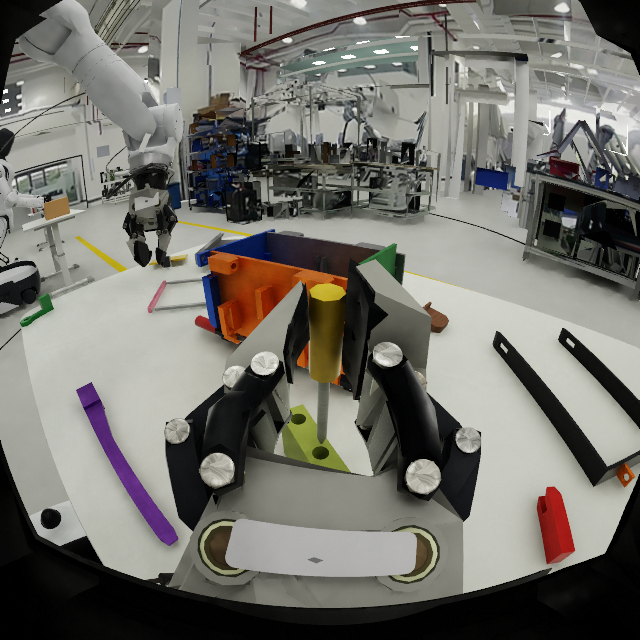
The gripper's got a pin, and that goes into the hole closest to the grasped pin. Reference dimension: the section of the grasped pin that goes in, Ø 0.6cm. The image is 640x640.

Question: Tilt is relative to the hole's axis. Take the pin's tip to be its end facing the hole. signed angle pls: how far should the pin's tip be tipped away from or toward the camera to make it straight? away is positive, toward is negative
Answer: -5°

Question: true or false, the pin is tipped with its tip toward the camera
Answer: false

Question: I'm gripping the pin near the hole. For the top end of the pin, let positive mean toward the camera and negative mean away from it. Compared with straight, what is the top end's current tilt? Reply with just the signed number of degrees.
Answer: 5

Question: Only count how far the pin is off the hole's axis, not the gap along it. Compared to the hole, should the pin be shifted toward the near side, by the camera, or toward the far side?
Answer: Toward the near side, 6.7 mm.

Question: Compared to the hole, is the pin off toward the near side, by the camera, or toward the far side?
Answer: Toward the far side, 6.7 mm.

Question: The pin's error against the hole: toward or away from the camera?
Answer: Away
